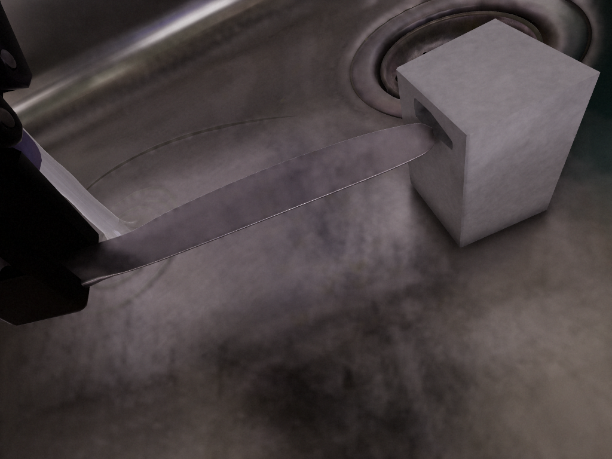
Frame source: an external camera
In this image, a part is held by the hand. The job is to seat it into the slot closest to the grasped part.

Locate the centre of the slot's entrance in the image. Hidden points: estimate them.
(432, 124)

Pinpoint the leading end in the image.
(434, 130)

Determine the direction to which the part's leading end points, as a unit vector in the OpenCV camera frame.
[0.93, -0.35, -0.10]

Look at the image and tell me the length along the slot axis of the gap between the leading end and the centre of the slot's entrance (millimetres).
0 mm

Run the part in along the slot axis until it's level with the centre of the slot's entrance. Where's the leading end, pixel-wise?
(435, 129)

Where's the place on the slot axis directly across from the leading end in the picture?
(430, 124)

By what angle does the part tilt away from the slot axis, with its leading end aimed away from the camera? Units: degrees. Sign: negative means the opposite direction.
-1.4

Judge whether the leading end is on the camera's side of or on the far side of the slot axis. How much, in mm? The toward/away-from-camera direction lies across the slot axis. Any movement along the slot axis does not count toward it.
Camera's side, 1 mm

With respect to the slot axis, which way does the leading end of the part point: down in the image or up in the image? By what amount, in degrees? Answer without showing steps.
Down, 4.4°

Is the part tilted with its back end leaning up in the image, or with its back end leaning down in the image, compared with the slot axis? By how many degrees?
Up, 4.4°
